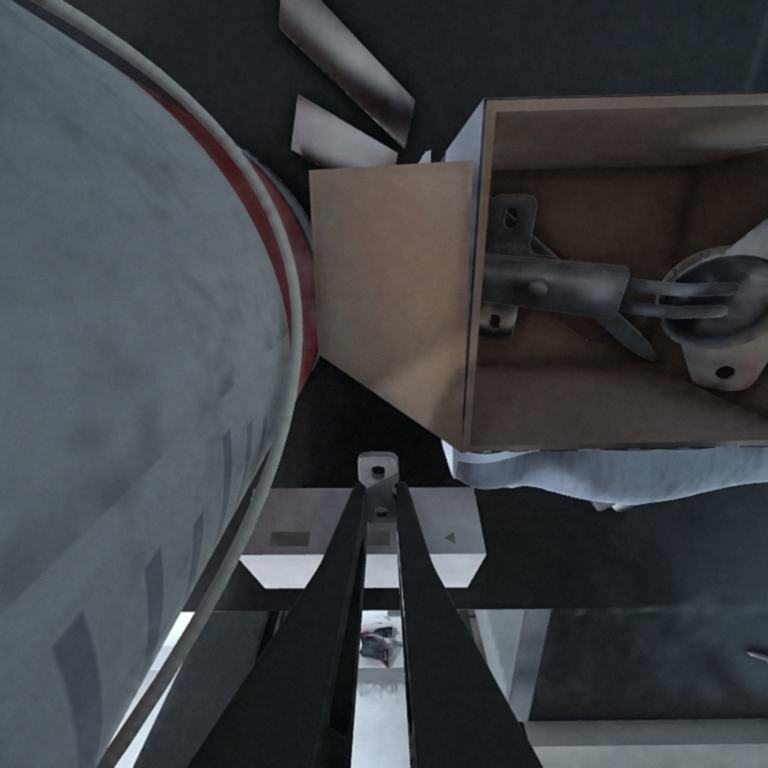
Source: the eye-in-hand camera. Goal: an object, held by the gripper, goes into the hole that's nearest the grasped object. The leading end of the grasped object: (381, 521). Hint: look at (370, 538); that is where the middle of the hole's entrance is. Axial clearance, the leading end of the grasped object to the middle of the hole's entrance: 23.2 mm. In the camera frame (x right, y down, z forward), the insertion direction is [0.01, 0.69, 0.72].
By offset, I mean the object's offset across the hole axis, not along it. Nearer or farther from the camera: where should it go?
farther
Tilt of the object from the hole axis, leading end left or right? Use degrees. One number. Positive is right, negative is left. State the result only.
1
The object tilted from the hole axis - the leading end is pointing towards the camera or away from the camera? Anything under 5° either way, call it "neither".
neither
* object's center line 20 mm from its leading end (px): (379, 490)
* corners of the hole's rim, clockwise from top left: (351, 531), (390, 531), (390, 545), (350, 545)
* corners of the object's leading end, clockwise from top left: (367, 518), (396, 518), (396, 523), (367, 523)
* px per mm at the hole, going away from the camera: 2.5
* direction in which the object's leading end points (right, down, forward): [0.03, 0.74, 0.68]
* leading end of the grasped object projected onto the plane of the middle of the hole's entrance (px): (382, 545)
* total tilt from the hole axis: 4°
